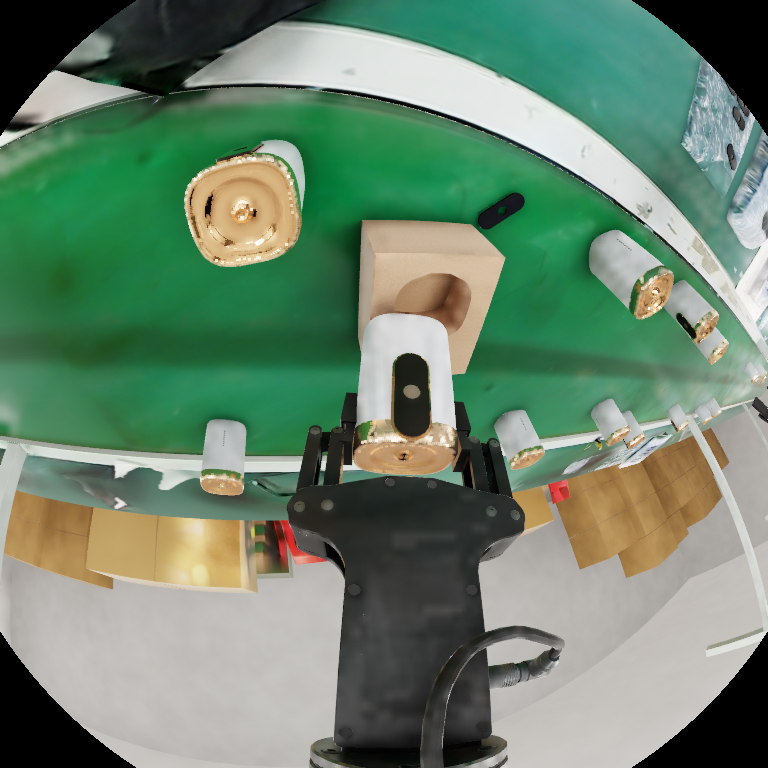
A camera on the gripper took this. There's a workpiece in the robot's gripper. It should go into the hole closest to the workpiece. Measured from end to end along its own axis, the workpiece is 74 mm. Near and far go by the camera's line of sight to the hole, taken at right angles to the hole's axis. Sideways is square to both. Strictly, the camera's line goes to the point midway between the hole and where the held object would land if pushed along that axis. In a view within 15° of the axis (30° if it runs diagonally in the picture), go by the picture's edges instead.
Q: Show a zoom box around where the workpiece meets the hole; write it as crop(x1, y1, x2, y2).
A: crop(260, 200, 590, 530)
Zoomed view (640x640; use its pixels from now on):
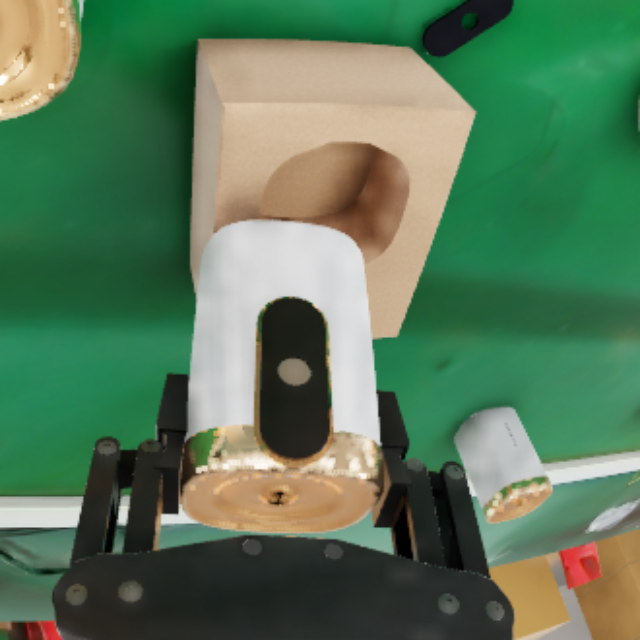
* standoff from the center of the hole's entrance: 19.7 mm
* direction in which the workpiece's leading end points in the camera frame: [0.04, -0.84, 0.54]
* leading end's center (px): [279, 274]
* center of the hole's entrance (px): [334, 214]
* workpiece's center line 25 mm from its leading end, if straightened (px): [299, 333]
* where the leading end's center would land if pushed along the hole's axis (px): [266, 234]

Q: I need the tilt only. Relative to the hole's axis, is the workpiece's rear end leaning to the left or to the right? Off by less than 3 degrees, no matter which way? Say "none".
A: left

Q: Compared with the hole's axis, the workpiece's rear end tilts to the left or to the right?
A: left
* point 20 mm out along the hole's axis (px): [353, 252]

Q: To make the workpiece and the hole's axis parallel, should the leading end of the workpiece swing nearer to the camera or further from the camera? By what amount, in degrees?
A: further, 2 degrees

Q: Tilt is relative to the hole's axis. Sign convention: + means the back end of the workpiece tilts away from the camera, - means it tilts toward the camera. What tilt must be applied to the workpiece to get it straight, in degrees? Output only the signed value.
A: -2
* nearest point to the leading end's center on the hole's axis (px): [352, 252]
